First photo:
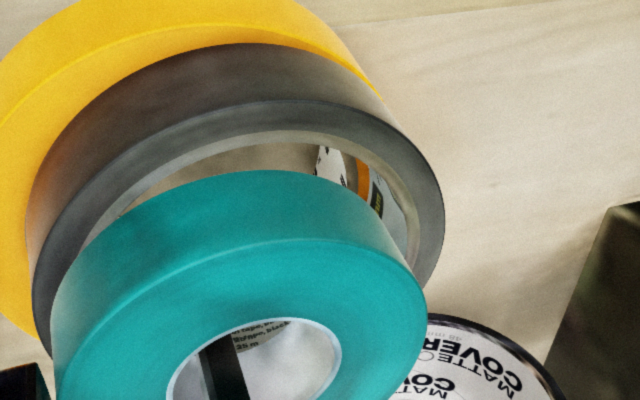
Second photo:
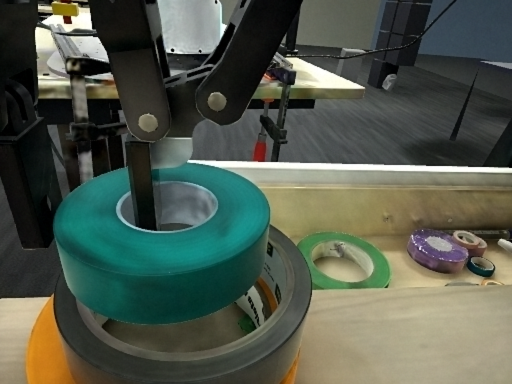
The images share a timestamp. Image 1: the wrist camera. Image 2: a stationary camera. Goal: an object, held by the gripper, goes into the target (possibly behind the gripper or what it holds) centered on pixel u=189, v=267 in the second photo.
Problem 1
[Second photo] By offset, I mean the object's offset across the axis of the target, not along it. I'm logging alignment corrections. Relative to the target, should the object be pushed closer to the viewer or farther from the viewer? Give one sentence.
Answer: It should be pushed closer to the viewer.
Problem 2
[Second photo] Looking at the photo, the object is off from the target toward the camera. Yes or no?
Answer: No
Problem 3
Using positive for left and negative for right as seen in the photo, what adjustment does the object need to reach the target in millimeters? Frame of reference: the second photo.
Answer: -6.9 mm
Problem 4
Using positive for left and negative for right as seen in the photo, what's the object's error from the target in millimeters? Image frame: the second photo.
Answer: +6.9 mm
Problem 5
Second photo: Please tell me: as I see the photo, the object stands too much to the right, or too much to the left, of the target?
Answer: Too much to the left
